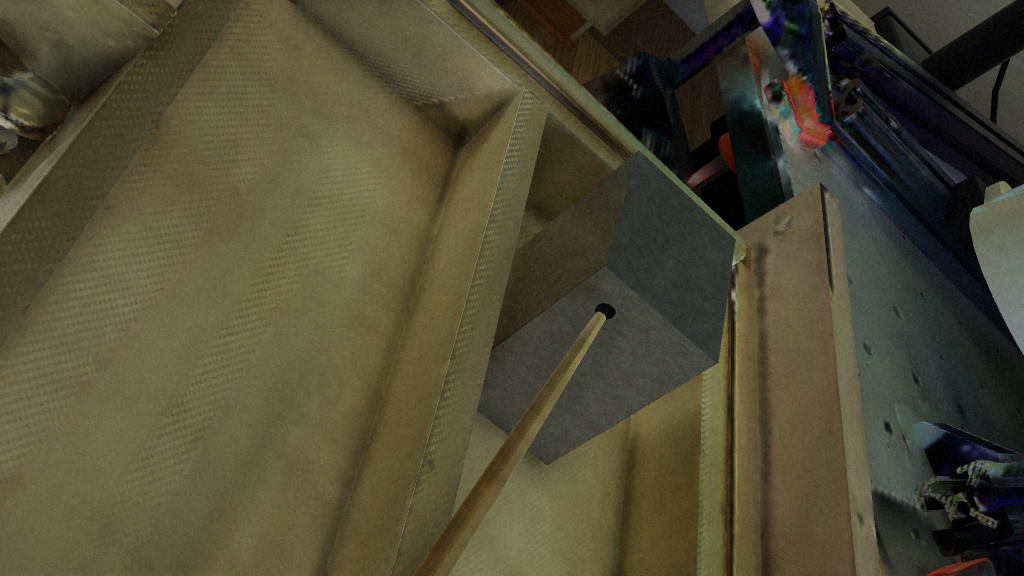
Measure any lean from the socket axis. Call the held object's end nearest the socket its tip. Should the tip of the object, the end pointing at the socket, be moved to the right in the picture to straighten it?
No

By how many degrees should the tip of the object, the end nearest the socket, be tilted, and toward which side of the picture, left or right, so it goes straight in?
12° to the left

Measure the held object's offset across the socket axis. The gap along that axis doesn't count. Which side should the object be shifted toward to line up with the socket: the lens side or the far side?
the far side

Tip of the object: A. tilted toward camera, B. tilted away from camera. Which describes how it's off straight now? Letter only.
A
